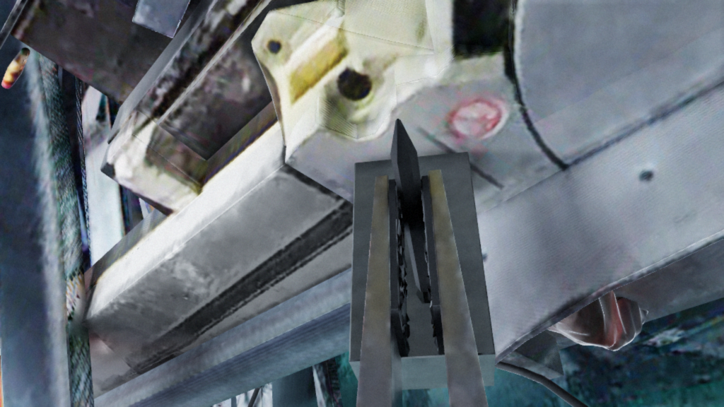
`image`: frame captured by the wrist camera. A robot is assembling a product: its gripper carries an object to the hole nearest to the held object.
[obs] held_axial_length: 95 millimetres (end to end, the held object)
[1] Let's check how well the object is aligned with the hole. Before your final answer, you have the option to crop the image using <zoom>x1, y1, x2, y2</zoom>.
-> <zoom>370, 240, 470, 340</zoom>
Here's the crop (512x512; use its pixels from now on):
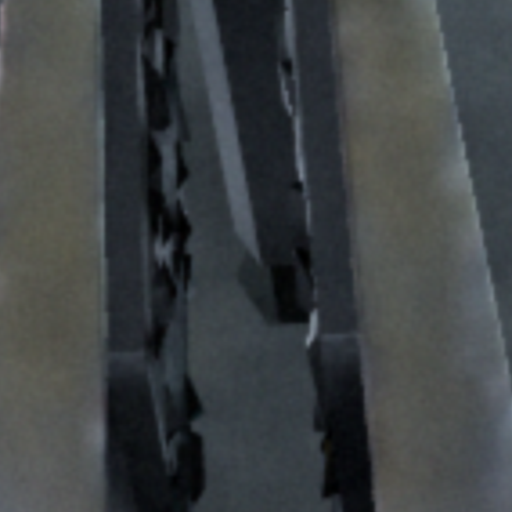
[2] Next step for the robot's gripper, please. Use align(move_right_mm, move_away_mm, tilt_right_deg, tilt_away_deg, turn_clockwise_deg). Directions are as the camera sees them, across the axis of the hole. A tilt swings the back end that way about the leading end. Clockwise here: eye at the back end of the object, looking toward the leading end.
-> align(0.5, -3.4, 0, 1, 0)
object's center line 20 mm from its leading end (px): (263, 100)
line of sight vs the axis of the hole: 28°
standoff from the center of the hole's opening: 0.9 mm
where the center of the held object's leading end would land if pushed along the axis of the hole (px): (285, 234)
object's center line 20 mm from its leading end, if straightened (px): (263, 95)
